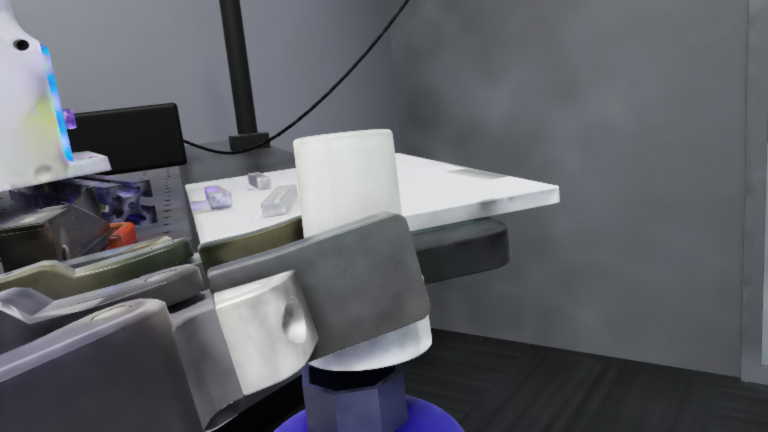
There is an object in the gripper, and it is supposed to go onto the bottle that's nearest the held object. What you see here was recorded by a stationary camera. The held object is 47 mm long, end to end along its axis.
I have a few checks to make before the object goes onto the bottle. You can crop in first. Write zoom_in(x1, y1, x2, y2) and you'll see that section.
zoom_in(150, 42, 540, 432)
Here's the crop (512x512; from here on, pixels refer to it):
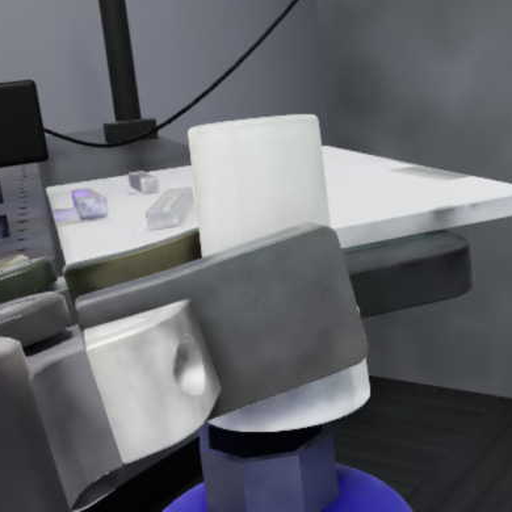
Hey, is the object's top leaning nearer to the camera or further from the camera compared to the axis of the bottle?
further
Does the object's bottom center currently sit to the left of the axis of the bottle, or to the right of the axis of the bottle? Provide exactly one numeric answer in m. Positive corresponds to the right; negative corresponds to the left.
+0.004
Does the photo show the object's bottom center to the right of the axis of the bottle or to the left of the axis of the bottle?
right
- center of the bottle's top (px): (264, 428)
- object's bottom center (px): (285, 401)
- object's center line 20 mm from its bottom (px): (272, 284)
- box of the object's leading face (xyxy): [200, 376, 370, 432]
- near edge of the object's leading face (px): (290, 430)
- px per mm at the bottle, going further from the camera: 2.6
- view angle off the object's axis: 73°
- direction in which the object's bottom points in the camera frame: [0.11, 0.99, 0.09]
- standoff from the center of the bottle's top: 0.004 m
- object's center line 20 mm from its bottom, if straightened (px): (273, 287)
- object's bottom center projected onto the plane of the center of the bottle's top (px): (288, 423)
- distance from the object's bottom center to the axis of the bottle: 0.004 m
